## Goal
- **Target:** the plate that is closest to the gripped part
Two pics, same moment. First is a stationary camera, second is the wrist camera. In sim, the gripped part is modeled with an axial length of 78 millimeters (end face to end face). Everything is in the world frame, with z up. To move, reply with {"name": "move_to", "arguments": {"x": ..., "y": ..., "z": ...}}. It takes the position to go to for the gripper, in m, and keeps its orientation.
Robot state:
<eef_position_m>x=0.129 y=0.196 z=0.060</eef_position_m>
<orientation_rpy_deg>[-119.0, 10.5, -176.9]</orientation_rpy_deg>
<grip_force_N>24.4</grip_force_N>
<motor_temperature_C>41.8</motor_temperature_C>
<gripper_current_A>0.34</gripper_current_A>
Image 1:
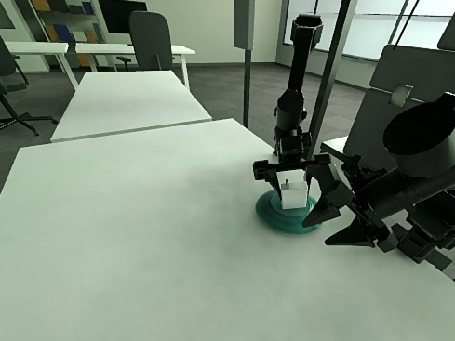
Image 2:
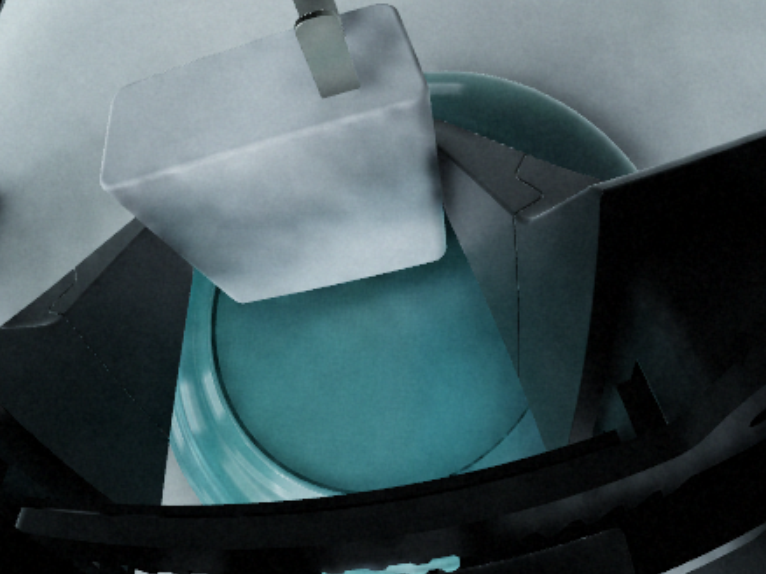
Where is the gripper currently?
x=0.129 y=0.196 z=0.060
